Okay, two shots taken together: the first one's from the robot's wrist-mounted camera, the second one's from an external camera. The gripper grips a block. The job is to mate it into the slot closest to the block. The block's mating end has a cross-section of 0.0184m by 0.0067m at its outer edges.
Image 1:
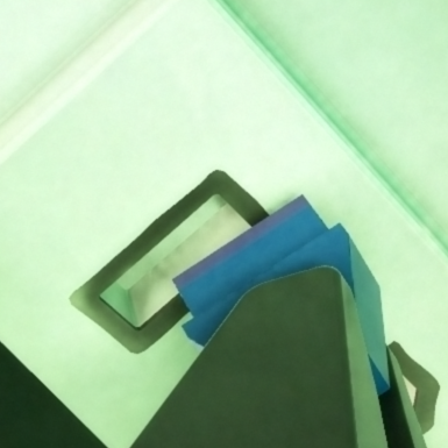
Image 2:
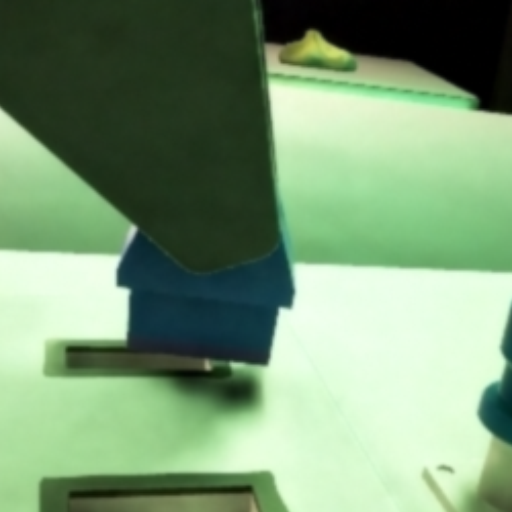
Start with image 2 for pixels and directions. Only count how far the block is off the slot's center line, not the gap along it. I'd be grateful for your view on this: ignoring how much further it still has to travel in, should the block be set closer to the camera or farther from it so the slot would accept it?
farther

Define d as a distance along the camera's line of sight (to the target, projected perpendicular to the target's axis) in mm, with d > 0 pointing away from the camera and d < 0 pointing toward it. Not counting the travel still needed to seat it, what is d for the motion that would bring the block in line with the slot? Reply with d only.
3

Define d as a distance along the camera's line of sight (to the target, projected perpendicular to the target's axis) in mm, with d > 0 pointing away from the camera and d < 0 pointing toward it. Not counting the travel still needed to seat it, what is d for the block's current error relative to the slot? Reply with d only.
-3

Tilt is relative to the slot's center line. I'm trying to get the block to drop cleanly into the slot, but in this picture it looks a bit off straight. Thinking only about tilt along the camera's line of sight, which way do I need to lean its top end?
Away from the camera

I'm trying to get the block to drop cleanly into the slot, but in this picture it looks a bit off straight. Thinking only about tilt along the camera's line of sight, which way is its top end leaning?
Toward the camera

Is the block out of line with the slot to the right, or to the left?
right

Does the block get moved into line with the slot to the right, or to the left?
left

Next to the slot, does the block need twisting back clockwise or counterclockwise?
counterclockwise

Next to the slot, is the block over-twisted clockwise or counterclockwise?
clockwise

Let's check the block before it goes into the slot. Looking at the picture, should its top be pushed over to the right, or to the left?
Left

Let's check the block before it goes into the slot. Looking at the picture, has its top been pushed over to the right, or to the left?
Right
